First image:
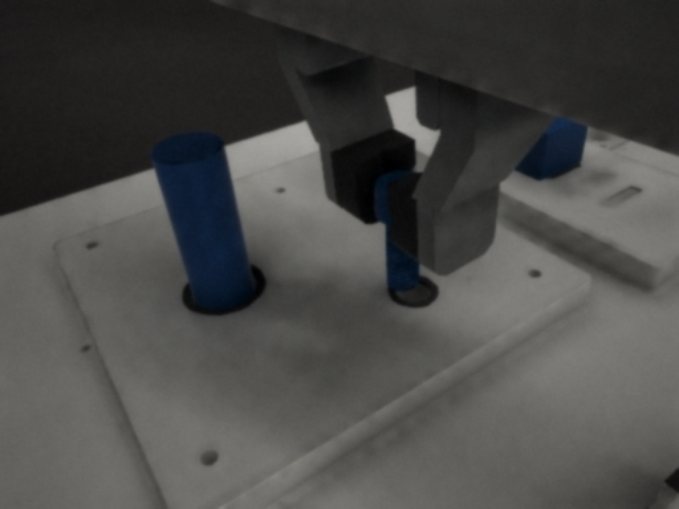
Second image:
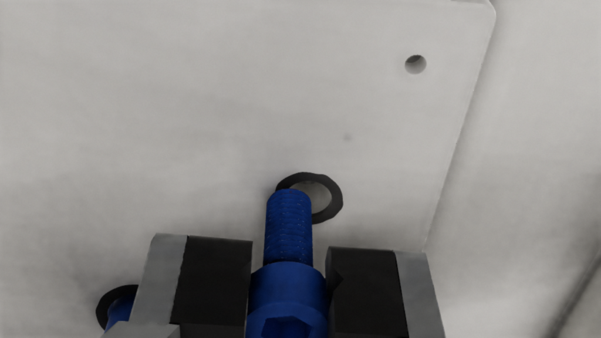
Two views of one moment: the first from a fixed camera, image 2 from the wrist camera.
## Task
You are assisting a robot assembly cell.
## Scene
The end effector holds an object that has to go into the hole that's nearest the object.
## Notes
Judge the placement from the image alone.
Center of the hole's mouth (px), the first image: x=413, y=290
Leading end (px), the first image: x=402, y=281
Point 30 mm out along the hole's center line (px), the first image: x=414, y=185
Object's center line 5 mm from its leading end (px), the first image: x=402, y=266
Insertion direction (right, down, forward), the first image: [0.07, 0.81, 0.58]
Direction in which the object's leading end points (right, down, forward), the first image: [0.07, 0.81, 0.58]
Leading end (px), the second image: x=289, y=203
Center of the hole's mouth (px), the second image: x=308, y=199
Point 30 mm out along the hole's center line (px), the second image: x=310, y=334
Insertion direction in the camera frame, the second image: [0.00, -0.60, 0.80]
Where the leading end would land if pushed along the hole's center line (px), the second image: x=289, y=200
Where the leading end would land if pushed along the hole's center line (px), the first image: x=402, y=284
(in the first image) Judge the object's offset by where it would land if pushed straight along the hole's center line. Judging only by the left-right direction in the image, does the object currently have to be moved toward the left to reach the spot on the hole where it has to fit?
No
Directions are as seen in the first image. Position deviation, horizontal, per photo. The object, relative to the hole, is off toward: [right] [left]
Left
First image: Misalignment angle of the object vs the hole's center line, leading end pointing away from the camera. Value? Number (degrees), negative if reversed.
0
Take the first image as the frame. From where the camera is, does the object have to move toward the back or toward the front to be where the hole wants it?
front
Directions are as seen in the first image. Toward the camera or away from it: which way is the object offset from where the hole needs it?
Away
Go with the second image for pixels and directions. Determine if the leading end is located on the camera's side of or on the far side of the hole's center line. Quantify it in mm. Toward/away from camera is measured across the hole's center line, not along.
0.1 mm to the far side
